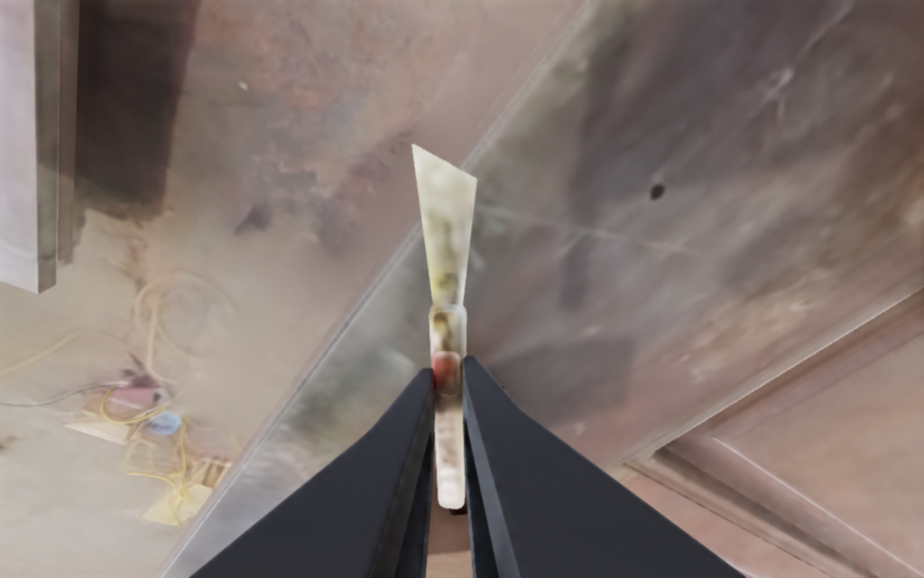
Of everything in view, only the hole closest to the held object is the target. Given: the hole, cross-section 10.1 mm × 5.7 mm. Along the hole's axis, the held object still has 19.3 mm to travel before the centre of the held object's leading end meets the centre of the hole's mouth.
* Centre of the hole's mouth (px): [462, 506]
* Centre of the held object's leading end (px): [451, 504]
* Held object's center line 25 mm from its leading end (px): [450, 452]
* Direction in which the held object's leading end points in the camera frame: [0.00, 0.88, 0.48]
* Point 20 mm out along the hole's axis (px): [455, 475]
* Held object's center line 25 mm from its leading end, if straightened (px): [438, 457]
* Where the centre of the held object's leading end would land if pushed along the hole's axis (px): [459, 533]
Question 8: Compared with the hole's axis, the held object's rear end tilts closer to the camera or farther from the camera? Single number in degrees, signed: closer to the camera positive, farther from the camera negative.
-1
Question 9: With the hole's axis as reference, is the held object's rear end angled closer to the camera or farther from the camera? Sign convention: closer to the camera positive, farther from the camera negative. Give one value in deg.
-1
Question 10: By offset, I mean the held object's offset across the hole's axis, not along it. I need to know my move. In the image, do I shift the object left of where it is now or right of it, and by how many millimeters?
Right of it, 3.5 mm
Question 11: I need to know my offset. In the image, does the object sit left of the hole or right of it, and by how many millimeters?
Left of it, 3.5 mm
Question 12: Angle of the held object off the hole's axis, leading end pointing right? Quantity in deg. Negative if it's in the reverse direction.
-8
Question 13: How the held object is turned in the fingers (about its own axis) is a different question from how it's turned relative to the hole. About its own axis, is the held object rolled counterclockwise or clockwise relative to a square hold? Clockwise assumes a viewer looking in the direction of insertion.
Clockwise
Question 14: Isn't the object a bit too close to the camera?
Yes
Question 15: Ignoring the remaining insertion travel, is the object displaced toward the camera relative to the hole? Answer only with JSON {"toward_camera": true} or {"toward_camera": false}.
{"toward_camera": true}
